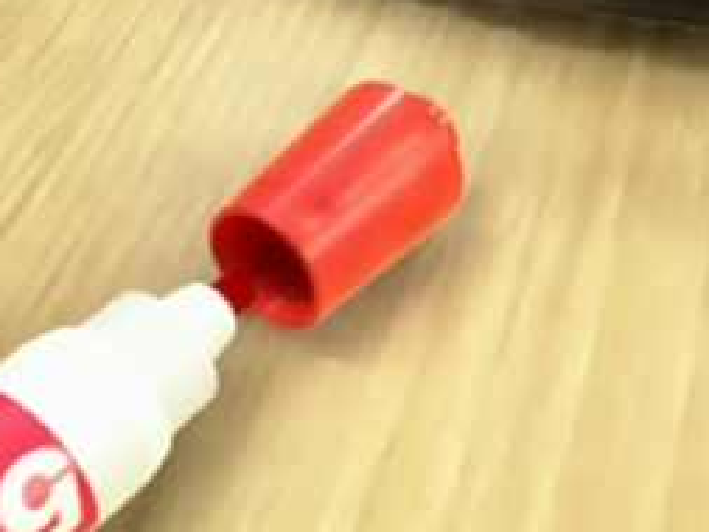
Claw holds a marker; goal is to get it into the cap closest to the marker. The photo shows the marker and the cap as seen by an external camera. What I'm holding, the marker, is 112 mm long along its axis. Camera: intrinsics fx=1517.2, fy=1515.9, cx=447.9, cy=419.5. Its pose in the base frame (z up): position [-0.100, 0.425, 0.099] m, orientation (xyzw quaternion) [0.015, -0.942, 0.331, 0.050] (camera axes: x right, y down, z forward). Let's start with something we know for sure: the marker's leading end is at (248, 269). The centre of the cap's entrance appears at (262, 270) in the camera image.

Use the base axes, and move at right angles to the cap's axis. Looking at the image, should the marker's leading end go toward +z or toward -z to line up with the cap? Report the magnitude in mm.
2 mm -z

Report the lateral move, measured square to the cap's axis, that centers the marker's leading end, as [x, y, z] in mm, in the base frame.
[0.2, -0.1, -2.3]

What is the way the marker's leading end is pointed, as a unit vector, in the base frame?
[-0.58, -0.81, -0.02]

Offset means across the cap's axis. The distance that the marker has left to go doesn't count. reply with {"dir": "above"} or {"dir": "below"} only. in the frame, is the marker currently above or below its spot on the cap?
{"dir": "above"}

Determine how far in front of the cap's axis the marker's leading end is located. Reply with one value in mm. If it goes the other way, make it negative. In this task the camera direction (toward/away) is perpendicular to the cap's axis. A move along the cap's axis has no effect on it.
2

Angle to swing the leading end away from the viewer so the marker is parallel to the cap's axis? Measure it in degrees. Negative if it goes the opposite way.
-1

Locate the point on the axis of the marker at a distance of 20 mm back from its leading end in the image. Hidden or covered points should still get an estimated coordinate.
(108, 384)

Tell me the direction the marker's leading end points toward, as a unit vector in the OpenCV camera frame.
[0.57, -0.59, 0.57]

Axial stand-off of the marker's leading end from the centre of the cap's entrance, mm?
3 mm

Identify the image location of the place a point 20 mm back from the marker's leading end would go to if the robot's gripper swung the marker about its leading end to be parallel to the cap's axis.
(107, 386)

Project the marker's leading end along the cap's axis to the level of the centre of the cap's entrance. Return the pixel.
(264, 255)

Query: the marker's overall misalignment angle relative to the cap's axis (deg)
1
